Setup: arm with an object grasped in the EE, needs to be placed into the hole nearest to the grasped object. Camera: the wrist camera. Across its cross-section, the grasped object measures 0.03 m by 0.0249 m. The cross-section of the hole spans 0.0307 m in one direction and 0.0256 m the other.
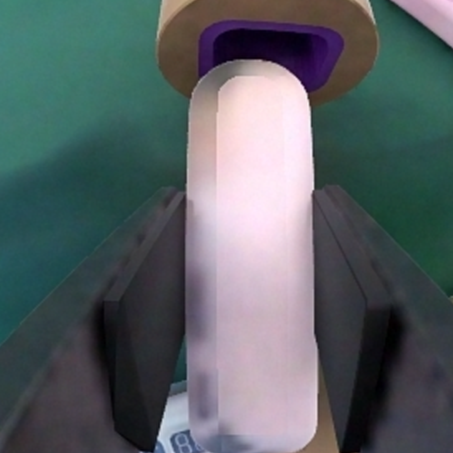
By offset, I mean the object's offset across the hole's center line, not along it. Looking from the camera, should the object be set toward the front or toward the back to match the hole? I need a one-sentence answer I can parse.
It should be set toward the front.
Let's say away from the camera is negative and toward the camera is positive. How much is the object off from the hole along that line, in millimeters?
-1.7 mm
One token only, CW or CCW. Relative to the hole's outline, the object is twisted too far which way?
CCW
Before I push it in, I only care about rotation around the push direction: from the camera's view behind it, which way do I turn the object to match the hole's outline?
Clockwise
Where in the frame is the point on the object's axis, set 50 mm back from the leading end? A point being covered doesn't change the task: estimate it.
(250, 259)
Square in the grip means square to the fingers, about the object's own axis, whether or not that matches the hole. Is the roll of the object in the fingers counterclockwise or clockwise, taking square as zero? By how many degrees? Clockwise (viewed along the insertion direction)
Clockwise, 2°
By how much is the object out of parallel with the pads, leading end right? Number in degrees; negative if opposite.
0
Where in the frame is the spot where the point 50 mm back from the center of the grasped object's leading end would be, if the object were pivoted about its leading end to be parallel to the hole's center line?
(255, 256)
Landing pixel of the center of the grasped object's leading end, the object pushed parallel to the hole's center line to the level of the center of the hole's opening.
(248, 65)
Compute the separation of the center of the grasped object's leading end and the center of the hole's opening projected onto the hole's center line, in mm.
3.0 mm
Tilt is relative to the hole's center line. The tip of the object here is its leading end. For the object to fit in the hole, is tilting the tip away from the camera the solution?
Yes
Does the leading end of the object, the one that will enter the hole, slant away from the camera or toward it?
toward
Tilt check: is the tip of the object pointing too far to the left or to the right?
right
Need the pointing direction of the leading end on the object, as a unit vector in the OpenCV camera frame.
[-0.01, -0.99, 0.15]
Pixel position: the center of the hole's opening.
(268, 61)
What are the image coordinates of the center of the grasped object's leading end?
(248, 74)
